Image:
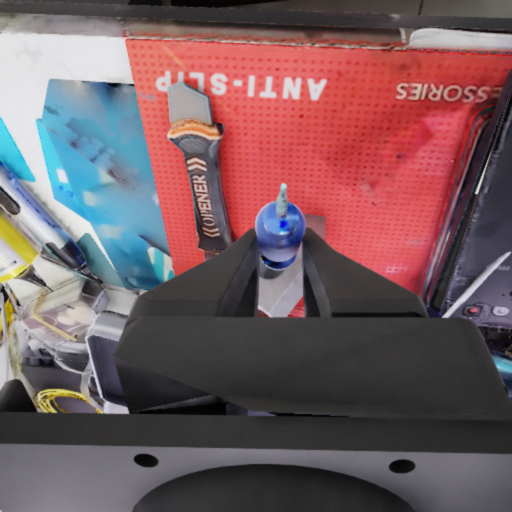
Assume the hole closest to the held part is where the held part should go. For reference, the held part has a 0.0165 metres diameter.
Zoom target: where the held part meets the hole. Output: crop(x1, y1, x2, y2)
crop(160, 180, 330, 350)
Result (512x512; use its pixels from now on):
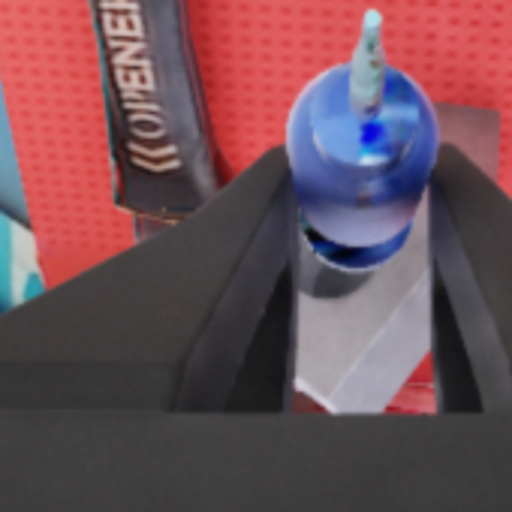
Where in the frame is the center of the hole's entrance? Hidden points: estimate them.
(330, 249)
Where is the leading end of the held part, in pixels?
(355, 218)
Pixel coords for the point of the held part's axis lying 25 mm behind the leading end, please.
(357, 195)
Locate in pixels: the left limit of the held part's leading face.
(301, 222)
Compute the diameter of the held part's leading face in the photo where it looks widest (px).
110
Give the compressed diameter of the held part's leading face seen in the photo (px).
108
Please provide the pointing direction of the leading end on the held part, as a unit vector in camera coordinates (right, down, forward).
[0.04, 0.11, 0.99]
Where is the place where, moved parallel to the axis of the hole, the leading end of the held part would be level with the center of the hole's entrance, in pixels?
(379, 257)
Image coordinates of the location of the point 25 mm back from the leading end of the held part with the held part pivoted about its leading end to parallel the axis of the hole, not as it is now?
(316, 154)
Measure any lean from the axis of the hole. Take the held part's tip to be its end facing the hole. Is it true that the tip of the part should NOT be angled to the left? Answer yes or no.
yes
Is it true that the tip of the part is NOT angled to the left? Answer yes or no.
no
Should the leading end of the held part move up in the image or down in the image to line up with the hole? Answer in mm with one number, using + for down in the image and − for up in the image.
-2.3
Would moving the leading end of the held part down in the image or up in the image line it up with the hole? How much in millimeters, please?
2.3 mm up
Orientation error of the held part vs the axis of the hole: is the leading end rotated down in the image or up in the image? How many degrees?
14 degrees up
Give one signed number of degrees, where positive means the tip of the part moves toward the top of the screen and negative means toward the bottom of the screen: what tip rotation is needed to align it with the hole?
-14
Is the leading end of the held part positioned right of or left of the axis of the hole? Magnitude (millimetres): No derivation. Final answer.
8.3 mm right
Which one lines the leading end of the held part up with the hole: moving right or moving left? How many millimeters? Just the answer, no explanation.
8.3 mm left
